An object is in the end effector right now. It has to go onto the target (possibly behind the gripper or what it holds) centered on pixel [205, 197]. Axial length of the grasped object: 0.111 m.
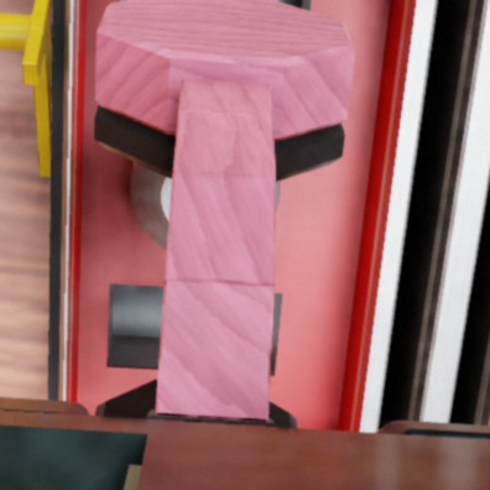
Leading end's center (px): (208, 247)
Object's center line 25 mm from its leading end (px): (206, 301)
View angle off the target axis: 17°
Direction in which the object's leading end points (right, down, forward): [-0.01, -0.46, 0.89]
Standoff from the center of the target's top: 36.7 mm
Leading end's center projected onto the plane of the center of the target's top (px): (206, 197)

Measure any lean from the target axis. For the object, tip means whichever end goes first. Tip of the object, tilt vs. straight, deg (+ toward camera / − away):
5°

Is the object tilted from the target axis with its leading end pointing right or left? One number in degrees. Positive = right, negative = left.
1
